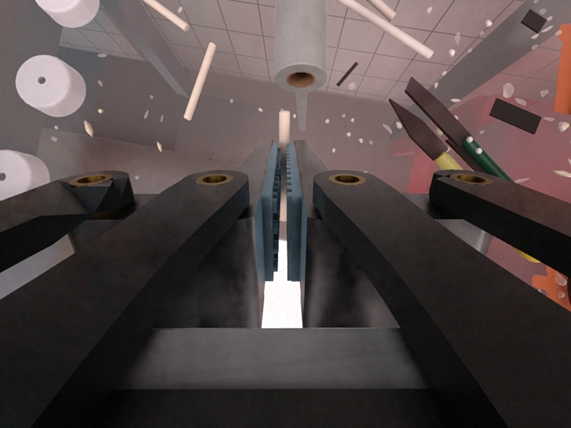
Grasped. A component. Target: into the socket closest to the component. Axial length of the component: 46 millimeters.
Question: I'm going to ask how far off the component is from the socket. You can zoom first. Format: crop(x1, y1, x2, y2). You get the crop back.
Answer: crop(220, 60, 370, 210)
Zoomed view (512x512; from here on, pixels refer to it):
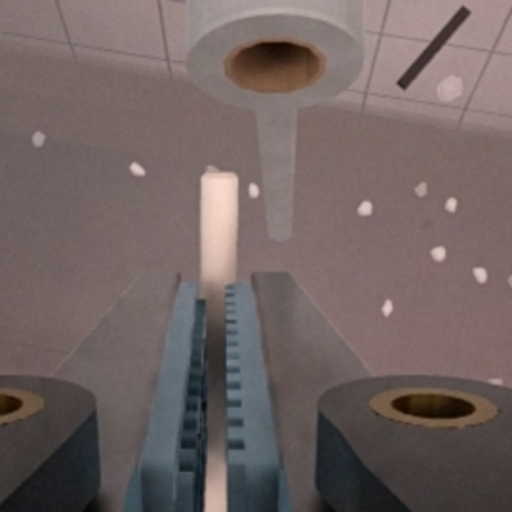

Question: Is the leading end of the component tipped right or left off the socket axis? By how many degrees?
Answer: right, 0.9°

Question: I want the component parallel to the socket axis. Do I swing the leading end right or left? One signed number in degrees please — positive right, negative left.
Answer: -0.9

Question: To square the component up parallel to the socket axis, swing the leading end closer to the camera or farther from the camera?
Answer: farther

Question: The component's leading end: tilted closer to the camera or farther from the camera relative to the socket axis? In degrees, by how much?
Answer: closer, 26.6°

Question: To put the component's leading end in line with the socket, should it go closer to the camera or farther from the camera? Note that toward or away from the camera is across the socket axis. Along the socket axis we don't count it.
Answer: closer

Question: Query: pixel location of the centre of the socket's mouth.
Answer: (274, 66)

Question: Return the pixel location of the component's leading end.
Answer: (219, 172)

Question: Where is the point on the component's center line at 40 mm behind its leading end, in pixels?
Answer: (216, 503)

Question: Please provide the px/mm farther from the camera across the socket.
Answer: 5.0

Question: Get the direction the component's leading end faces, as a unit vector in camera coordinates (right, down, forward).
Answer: [0.01, -0.92, -0.40]

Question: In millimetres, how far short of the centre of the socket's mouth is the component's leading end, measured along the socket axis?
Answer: 11.1 mm

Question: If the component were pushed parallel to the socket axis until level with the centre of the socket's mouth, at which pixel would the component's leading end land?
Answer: (220, 76)
